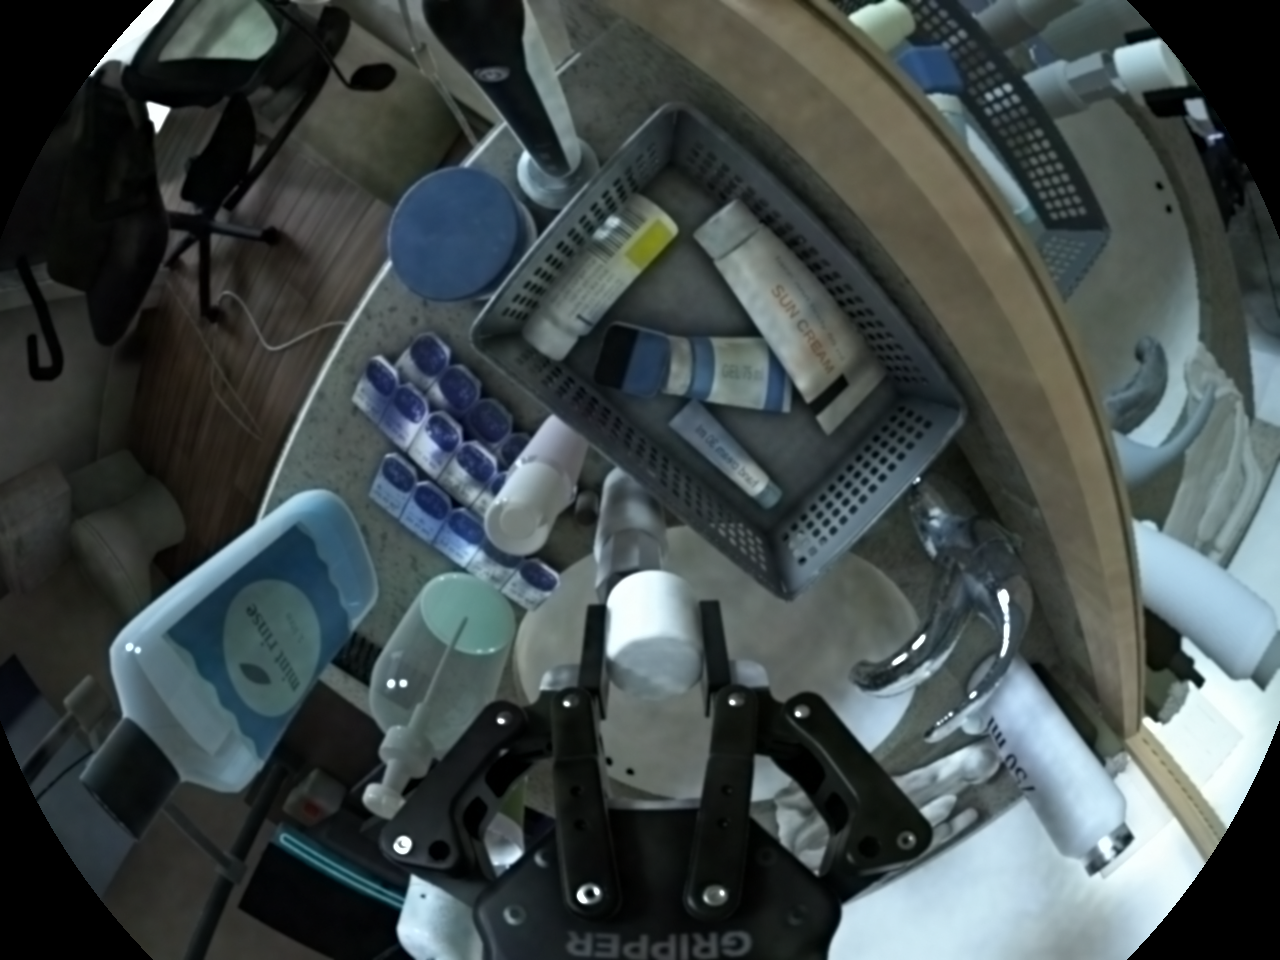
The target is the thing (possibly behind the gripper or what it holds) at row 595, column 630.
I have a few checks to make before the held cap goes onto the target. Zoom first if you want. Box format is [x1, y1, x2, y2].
[520, 520, 750, 750]
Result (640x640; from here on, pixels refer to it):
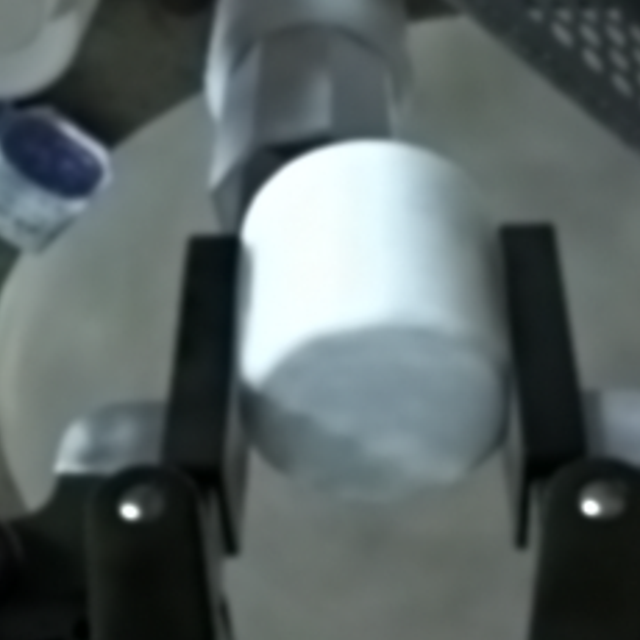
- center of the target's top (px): (308, 210)
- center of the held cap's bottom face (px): (369, 237)
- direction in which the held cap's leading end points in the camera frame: [0.00, -0.40, 0.92]
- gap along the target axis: 12 mm
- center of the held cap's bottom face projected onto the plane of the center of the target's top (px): (367, 190)

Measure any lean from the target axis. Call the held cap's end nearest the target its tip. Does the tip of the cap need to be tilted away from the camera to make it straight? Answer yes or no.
yes

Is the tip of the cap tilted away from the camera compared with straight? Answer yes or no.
no

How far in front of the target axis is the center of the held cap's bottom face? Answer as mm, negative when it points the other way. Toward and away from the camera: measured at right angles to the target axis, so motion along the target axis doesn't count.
3

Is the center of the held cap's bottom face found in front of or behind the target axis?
in front
